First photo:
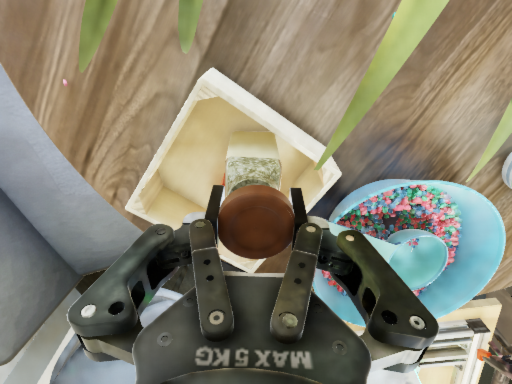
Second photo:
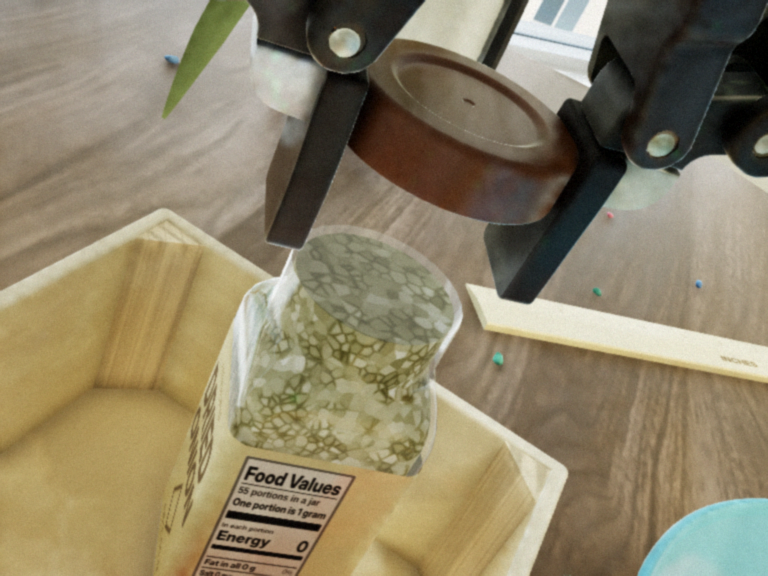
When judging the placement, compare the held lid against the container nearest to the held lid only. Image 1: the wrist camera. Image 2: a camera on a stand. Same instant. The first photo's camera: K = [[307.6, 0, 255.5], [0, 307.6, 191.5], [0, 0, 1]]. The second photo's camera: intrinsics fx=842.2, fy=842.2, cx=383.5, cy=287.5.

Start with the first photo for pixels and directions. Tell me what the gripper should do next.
Shift the held lid 2.3 mm to the left and 5.7 mm away from the viewer. Then push it straight on.
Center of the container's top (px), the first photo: (252, 202)
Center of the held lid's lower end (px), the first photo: (256, 217)
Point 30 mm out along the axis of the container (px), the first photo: (252, 228)
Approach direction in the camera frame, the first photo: [0.00, -0.47, 0.88]
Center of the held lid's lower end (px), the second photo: (443, 152)
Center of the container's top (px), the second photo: (379, 280)
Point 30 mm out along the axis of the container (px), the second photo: (443, 154)
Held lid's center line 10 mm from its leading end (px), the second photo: (466, 106)
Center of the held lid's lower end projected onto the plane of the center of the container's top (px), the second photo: (386, 265)
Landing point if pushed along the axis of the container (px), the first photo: (256, 195)
